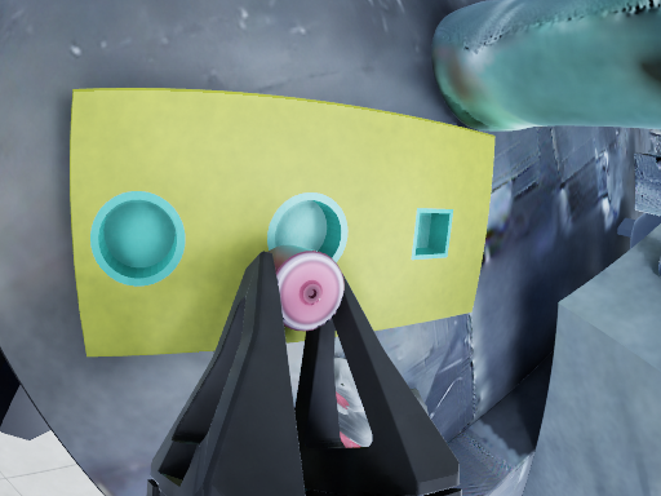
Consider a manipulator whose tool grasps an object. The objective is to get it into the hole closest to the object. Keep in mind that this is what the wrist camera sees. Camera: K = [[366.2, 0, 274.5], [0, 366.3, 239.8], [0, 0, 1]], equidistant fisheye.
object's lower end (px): (286, 280)
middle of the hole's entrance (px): (309, 236)
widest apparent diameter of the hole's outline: 72 px
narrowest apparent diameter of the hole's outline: 65 px
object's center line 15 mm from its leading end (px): (304, 289)
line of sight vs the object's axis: 24.7°
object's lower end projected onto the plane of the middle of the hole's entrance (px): (282, 276)
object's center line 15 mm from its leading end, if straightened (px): (302, 295)

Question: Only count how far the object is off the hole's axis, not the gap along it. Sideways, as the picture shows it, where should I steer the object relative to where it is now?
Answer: Further right

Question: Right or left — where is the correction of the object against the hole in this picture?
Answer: Right

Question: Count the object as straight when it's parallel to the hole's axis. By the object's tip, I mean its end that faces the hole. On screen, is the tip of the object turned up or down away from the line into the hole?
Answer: down

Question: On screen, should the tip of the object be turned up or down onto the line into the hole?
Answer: up

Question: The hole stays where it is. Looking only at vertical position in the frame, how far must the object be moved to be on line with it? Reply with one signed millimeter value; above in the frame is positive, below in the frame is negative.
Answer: +14 mm

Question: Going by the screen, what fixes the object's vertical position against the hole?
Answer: Bring it higher
